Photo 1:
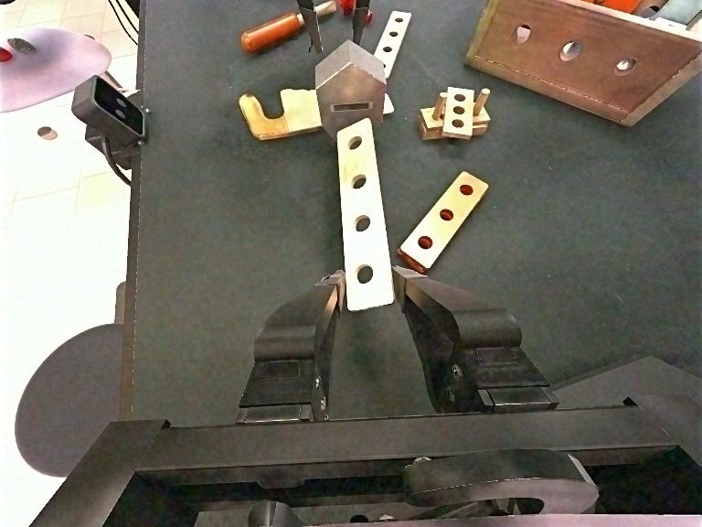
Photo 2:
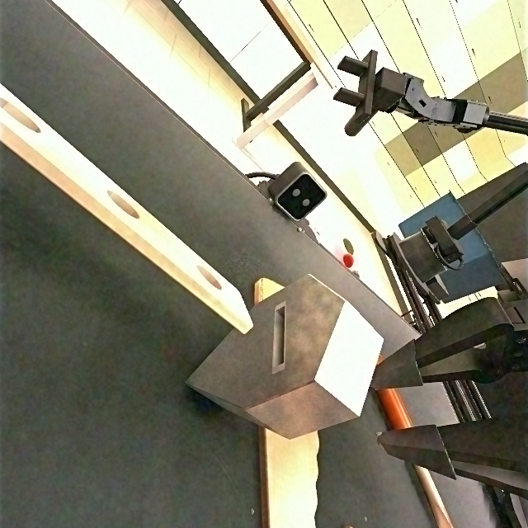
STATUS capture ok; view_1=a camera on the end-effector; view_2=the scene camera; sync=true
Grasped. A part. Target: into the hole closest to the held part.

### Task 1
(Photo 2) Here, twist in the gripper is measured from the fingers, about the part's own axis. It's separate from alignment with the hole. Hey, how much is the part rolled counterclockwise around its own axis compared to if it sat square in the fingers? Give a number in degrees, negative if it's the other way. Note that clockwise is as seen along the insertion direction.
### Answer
24.0
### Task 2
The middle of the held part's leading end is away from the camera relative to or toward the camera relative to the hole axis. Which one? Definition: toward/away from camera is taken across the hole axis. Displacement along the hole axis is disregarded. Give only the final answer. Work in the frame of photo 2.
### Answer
away
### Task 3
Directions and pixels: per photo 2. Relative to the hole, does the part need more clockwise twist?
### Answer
Yes.
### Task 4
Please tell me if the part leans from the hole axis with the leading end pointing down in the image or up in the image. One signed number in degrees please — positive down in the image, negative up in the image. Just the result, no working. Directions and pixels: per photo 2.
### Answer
0.0
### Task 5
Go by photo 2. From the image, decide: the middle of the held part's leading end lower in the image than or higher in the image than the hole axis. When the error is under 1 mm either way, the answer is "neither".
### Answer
lower
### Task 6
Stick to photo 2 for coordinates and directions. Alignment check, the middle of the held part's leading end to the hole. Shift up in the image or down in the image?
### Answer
up
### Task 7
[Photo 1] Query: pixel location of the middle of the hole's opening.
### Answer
(351, 106)
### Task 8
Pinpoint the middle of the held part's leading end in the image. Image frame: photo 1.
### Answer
(353, 126)
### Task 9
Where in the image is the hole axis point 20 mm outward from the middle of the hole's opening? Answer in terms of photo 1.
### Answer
(353, 124)
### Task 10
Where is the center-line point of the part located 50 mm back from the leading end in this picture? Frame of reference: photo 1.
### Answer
(358, 175)
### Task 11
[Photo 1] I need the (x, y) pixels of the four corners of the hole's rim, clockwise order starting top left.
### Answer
(333, 105), (369, 102), (369, 108), (334, 111)
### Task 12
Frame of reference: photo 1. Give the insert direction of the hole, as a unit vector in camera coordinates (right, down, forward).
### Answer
[-0.06, -0.94, 0.34]
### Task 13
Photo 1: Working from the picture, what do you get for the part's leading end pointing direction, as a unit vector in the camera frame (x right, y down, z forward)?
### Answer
[-0.07, -0.93, 0.35]
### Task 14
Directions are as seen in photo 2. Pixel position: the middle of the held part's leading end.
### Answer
(242, 312)
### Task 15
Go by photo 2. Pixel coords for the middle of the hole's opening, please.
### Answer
(279, 334)
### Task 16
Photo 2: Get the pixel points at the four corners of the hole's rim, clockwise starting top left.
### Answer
(275, 310), (285, 305), (283, 362), (273, 367)
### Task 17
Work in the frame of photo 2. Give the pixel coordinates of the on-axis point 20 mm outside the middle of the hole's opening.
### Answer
(246, 306)
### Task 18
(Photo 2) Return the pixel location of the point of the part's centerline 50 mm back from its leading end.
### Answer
(138, 225)
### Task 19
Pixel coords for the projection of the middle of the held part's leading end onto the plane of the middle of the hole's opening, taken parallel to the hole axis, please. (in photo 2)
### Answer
(273, 338)
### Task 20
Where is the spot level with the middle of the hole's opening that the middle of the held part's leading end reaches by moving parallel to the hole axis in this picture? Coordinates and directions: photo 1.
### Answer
(352, 110)
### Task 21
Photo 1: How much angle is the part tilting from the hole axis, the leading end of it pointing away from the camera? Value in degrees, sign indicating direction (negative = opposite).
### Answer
0.4
